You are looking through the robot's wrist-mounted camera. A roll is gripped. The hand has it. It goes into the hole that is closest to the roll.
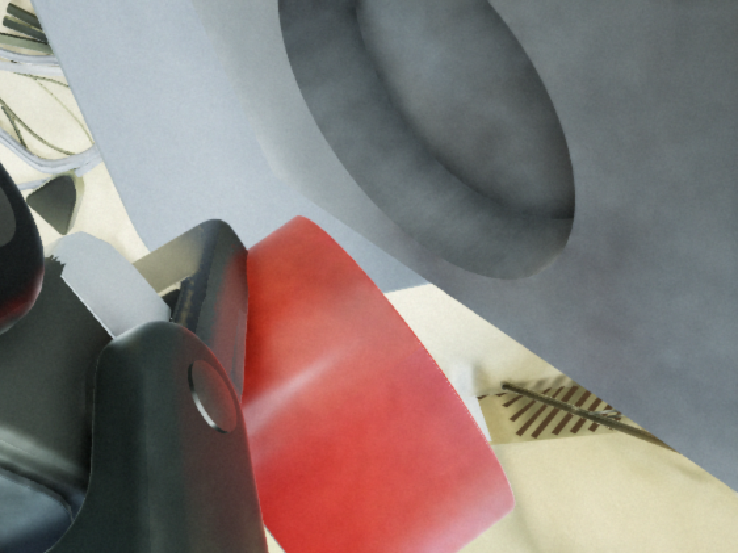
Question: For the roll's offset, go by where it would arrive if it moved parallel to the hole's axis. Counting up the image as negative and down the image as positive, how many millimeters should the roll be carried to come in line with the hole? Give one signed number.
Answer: -23.8 mm
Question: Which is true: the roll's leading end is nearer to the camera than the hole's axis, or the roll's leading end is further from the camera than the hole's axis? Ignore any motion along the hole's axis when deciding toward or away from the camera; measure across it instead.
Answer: further
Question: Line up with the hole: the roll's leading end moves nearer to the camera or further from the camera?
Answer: nearer
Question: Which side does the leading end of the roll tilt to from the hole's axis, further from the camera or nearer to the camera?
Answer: nearer
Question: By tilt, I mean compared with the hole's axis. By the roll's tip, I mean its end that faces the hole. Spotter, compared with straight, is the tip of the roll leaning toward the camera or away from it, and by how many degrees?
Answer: Toward the camera, 6°
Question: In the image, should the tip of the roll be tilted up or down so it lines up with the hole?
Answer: up
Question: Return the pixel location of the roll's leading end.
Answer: [395, 359]
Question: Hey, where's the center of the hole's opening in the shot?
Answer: [405, 128]
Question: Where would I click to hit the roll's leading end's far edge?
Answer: [372, 357]
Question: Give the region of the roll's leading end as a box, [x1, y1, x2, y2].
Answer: [296, 214, 516, 508]
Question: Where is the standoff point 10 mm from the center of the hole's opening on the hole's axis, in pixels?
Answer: [352, 173]
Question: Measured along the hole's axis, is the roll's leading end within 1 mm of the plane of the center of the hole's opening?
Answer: no
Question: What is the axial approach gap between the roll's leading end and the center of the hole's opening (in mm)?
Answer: 19.7
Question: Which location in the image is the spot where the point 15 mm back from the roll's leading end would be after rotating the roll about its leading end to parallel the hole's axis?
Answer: [321, 428]
